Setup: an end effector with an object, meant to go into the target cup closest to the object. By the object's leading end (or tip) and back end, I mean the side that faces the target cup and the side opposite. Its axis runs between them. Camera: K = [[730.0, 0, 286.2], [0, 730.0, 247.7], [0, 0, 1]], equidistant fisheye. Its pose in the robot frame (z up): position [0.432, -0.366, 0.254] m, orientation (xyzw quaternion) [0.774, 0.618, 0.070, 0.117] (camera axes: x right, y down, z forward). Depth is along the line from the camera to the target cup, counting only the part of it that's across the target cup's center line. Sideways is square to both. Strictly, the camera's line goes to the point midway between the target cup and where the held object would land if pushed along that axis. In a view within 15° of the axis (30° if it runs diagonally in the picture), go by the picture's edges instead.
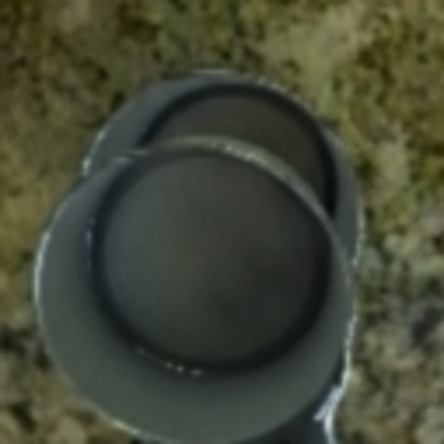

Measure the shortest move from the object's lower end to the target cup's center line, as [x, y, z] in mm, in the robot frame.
[-5.6, -0.1, 0.0]
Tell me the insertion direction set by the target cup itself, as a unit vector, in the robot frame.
[0.00, 0.00, -1.00]
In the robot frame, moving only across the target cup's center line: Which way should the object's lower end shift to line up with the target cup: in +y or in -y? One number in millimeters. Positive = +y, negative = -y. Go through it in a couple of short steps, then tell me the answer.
Move right ≈ -3.8 mm, along [0.66, 0.75, 0.00]
Move away from the camera ≈ -4.1 mm, along [0.75, -0.66, 0.00]
y: -3.8 × 0.75 + -4.1 × -0.66 = -0.1 mm
Final answer: -0.1
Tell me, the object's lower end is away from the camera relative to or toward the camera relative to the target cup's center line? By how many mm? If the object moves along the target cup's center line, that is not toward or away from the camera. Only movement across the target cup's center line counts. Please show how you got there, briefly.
Leading end at [207, 261], target cup at [215, 218]
Gap along the axis ≈ 26.6 mm
Pushed straight in, it lands at [220, 236]
Its miss has a component of 13.5 px away from the camera
Scale that way ≈ 3.26 px/mm
Offset = 13.5 / 3.26 = 4.1 mm
Final answer: away, 4.1 mm
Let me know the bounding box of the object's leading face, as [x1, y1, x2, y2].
[86, 136, 333, 375]
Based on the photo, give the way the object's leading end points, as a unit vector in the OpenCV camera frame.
[0.02, -0.27, 0.96]
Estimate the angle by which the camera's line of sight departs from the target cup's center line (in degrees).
15°
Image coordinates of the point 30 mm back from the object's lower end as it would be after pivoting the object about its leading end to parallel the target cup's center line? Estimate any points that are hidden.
[188, 300]
